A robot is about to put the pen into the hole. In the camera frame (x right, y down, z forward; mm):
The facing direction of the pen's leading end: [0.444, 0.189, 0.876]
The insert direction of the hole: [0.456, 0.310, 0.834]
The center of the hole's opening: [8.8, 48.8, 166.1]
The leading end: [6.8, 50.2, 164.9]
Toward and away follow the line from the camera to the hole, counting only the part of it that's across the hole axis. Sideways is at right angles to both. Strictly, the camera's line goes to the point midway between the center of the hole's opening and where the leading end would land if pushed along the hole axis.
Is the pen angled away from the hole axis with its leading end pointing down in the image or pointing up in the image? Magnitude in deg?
Up, 7.2 degrees

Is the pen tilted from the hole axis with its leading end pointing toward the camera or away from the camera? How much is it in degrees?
Away, 1.7 degrees

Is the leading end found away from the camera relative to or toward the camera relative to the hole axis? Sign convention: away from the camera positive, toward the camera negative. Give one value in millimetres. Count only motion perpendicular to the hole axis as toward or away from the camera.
+1

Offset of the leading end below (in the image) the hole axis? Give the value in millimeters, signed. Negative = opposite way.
+2
